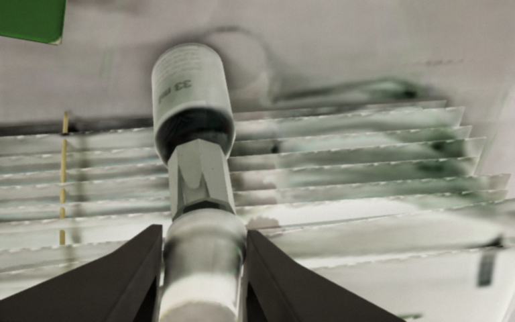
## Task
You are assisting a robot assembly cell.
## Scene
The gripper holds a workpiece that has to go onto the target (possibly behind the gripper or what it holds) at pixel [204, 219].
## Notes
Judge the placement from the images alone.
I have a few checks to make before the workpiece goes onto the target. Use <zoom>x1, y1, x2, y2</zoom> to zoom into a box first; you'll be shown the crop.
<zoom>100, 122, 300, 322</zoom>
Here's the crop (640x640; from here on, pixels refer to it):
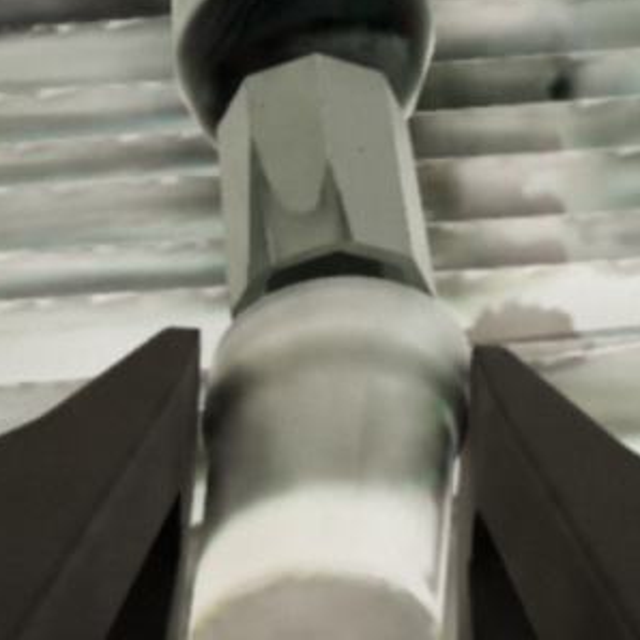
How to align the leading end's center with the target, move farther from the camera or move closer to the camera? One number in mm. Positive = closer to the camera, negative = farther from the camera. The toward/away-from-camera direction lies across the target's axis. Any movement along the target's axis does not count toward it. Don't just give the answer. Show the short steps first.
Leading end at [341, 364], target at [335, 311]
Gap along the axis ≈ 3.6 mm
Pushed straight on, it lands at [337, 332]
Its miss has a component of 20.8 px farther from the camera
Scale that way ≈ 7.91 px/mm
Offset = 20.8 / 7.91 = 2.6 mm
Final answer: 2.6
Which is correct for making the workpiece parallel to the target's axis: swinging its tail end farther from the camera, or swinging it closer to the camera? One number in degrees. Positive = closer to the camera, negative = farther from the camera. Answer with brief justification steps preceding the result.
Leading end at [341, 364]
20 mm back along its center line: [323, 548]
If it were straight, that would be at [367, 562]
The difference has a component of 17.0 px closer to the camera
At about 7.75 px/mm, that's 17.0 / 7.75 = 2.2 mm
Its tail end leans asin(2.2 / 20) = 6° that way, so its leading end points farther from the camera
Final answer: -6
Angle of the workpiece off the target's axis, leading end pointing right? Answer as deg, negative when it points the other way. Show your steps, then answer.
Leading end at [341, 364]
20 mm back along its center line: [323, 548]
If it were straight, that would be at [367, 562]
The difference has a component of 41.6 px left
At about 13.25 px/mm, that's 41.6 / 13.25 = 3.1 mm
Its tail end leans asin(3.1 / 20) = 9° that way, so its leading end points right
Final answer: 9
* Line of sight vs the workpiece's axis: 44°
